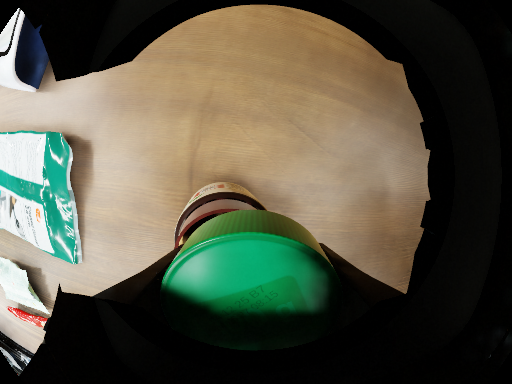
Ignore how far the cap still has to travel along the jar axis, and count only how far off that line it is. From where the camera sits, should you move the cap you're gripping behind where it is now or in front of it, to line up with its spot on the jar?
In front

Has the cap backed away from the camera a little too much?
Yes

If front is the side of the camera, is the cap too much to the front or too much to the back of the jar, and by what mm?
Too much to the back, 1.4 mm.

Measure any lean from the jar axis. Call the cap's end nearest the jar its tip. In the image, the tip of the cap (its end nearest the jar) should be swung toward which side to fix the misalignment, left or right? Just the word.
left

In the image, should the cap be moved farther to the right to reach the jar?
No

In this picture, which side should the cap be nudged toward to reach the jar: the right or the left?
It should be nudged toward the left.

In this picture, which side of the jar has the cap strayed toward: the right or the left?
It has strayed toward the right.
